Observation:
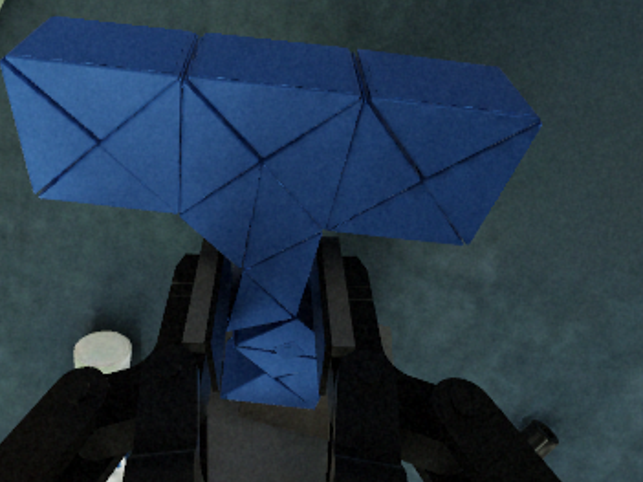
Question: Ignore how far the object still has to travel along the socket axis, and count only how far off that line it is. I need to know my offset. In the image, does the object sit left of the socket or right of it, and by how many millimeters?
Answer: Left of it, 13 mm
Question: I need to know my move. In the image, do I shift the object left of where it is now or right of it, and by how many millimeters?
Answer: Right of it, 13 mm
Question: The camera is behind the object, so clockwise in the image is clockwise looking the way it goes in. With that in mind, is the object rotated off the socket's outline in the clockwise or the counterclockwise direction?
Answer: It's rotated off in the counterclockwise direction.
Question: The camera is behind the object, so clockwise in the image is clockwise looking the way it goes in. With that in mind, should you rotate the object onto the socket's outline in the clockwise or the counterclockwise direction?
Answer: Rotate it in the clockwise direction.
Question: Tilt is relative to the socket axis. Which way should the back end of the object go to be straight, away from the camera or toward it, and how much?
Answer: Away from the camera, 6 degrees.
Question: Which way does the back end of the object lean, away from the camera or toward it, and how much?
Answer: Toward the camera, 6 degrees.
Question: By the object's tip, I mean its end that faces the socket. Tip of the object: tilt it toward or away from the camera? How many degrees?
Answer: Toward, 6°
